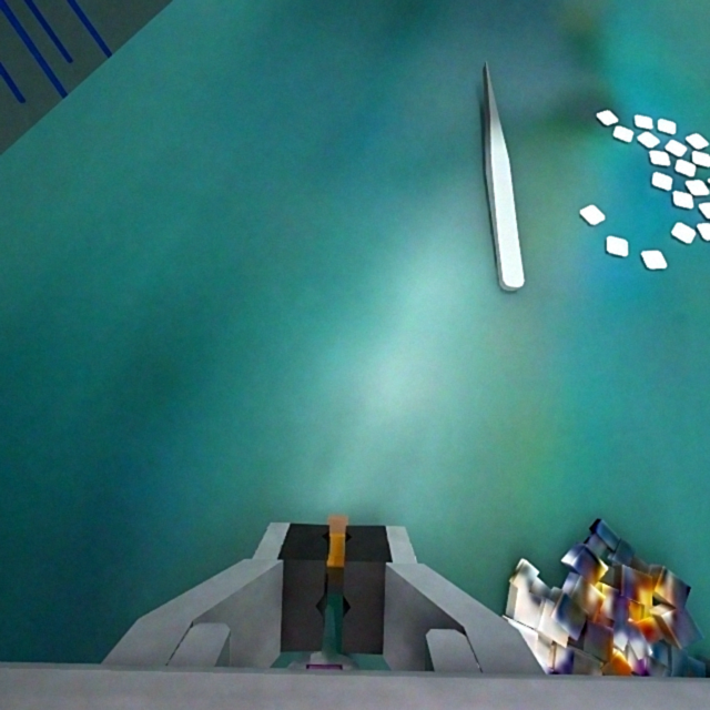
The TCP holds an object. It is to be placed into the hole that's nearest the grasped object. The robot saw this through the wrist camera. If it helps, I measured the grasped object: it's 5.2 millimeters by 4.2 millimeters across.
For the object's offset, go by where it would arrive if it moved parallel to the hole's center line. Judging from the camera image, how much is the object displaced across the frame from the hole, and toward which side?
2 mm toward the right
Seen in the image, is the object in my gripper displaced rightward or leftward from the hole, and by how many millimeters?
Rightward, 2 mm
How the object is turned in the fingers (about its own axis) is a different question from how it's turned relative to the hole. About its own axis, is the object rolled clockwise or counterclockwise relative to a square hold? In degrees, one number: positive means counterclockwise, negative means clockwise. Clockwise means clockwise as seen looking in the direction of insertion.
-0.2
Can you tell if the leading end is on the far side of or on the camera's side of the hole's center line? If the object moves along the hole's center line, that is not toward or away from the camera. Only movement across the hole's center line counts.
Far side
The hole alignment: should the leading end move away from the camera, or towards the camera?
Towards
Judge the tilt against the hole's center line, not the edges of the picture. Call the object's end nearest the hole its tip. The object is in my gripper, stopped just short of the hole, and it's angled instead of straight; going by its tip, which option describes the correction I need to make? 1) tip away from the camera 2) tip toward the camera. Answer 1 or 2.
2
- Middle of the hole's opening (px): (323, 673)
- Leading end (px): (335, 587)
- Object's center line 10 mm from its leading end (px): (337, 548)
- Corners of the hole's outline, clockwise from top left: (309, 665), (339, 666), (339, 682), (307, 681)
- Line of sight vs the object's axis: 50.7°
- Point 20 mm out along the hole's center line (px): (329, 559)
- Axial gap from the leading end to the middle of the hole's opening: 12 mm
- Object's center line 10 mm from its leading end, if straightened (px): (338, 541)
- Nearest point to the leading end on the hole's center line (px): (327, 602)
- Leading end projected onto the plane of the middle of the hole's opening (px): (333, 650)
